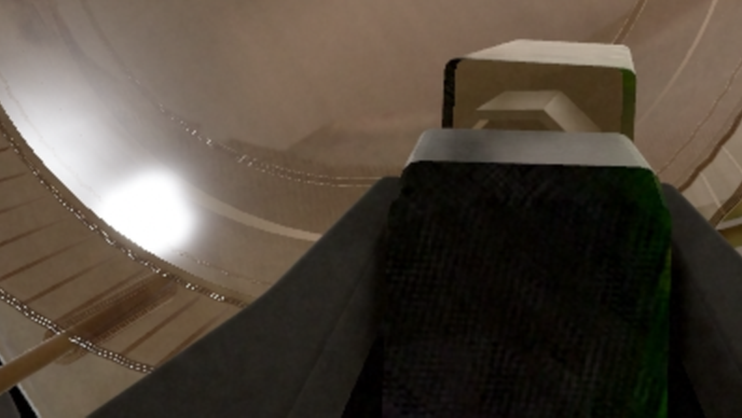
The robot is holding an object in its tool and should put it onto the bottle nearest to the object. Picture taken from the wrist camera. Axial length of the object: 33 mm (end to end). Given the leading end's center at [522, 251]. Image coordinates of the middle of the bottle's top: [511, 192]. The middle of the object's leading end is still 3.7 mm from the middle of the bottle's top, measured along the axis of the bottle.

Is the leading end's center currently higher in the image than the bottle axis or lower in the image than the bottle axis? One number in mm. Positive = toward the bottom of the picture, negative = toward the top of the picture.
+7

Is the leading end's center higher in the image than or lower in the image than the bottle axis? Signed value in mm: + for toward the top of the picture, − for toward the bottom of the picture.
-7

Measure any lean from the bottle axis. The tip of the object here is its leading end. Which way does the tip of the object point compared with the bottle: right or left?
Left

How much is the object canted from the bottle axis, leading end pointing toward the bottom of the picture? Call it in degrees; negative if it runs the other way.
+1

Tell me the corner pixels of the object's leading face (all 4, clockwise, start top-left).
[419, 127], [633, 133], [626, 375], [411, 369]

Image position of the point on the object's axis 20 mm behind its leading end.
[524, 295]

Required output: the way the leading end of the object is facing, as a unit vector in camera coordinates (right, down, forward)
[0.00, 0.01, 1.00]

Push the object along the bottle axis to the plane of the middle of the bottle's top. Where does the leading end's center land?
[525, 244]
